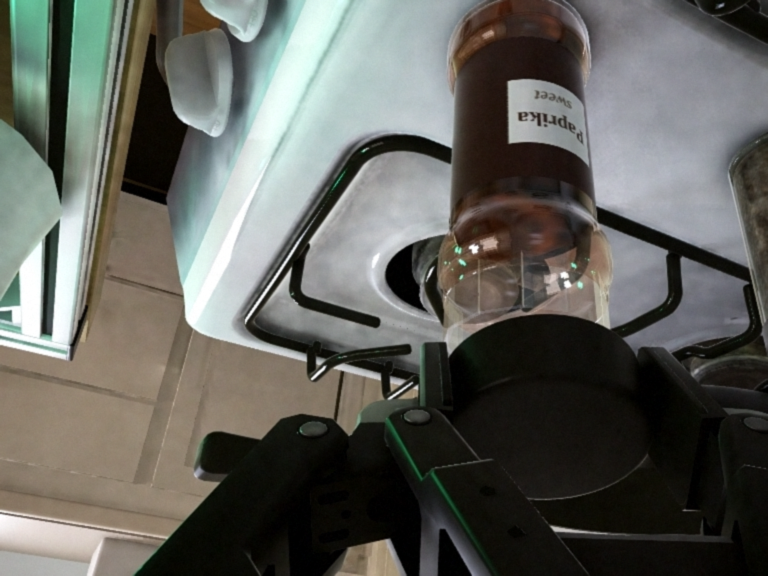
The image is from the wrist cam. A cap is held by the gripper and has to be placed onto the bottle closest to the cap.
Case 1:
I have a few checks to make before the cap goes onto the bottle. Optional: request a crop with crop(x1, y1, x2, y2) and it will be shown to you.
crop(260, 186, 650, 576)
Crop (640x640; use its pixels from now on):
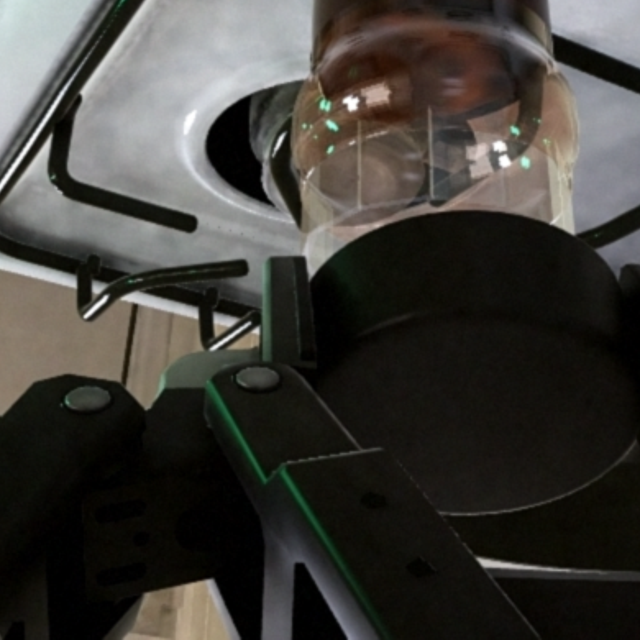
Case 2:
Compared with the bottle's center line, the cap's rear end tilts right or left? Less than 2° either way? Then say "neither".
right
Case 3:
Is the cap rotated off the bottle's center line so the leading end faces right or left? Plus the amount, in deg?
left, 4°
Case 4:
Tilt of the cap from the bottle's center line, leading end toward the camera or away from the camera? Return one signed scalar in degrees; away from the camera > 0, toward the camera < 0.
18
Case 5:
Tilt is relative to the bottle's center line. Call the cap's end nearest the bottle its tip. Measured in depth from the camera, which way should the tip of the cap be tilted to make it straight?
Toward the camera
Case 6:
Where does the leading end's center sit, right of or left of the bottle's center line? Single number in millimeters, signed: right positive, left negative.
3.1
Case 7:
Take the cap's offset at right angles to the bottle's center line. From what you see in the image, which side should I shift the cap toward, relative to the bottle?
The left
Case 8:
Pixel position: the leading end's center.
(456, 324)
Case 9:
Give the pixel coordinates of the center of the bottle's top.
(434, 260)
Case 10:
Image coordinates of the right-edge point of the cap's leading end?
(623, 316)
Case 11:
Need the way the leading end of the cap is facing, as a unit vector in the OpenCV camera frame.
[0.08, -0.66, 0.75]
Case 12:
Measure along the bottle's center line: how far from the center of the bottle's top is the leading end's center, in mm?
11.3 mm
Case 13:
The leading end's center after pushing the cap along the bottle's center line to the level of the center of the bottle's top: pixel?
(454, 259)
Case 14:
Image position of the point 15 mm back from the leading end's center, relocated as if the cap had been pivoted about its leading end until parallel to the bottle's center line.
(460, 418)
